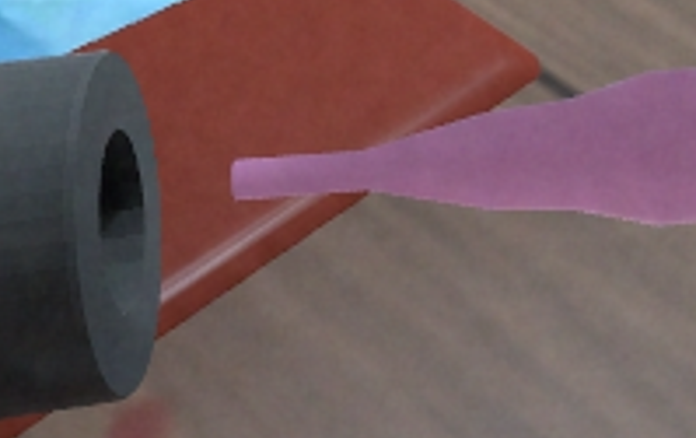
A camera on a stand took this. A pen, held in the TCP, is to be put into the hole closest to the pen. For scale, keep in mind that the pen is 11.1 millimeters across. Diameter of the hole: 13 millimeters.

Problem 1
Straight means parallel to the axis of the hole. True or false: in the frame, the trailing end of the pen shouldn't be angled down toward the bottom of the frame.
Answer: True
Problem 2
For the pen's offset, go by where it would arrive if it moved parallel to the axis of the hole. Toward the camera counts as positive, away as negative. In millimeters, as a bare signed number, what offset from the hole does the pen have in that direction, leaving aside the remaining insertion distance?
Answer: 5.0
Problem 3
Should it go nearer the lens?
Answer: No
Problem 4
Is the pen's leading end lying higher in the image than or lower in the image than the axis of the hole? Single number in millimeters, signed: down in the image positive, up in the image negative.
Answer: -1.7
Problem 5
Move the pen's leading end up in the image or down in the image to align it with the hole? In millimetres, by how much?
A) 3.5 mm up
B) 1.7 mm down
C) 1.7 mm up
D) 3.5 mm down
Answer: B
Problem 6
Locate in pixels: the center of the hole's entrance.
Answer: x=123, y=219
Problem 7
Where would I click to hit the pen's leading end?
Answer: x=235, y=180
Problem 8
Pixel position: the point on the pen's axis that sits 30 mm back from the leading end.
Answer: x=653, y=147
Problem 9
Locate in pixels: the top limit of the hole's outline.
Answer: x=119, y=128
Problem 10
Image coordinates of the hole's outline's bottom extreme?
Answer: x=128, y=312
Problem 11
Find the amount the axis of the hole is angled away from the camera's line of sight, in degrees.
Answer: 76°
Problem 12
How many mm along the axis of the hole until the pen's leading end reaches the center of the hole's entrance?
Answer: 8.9 mm
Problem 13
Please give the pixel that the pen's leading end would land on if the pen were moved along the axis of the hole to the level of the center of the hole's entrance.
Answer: x=104, y=197
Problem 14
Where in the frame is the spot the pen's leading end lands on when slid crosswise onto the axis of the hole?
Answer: x=248, y=202
